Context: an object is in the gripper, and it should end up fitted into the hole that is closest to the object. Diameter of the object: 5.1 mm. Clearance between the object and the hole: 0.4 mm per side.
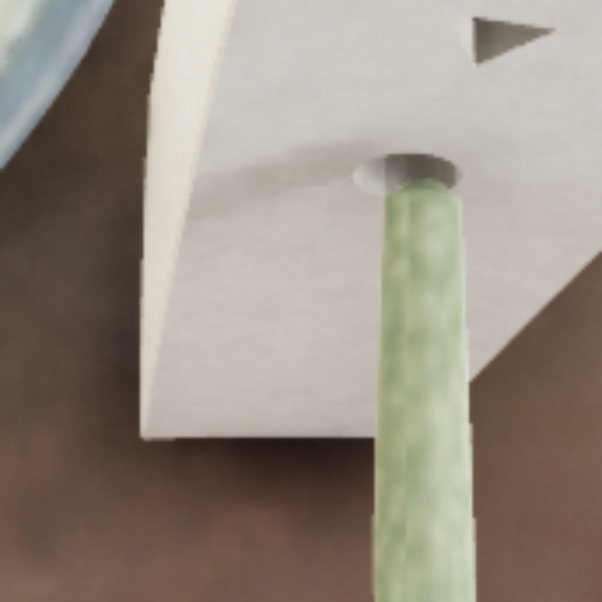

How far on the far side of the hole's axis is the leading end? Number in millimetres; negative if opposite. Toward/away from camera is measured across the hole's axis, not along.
-5

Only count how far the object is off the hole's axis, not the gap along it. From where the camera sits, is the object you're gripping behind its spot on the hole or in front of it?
In front

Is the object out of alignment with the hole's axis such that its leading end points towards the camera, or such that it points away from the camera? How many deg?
9° towards

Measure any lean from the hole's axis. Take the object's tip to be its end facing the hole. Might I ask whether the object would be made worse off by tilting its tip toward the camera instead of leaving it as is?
Yes

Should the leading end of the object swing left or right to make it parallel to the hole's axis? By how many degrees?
1° left

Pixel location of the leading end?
(421, 185)

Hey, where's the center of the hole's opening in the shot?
(407, 176)

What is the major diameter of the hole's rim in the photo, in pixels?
107

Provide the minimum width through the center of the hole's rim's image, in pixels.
45

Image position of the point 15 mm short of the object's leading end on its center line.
(422, 442)

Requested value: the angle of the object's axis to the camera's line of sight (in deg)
70

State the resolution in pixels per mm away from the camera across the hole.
7.8

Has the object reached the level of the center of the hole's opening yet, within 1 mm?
No

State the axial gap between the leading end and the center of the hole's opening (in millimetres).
3

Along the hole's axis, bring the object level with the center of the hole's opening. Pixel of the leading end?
(421, 138)
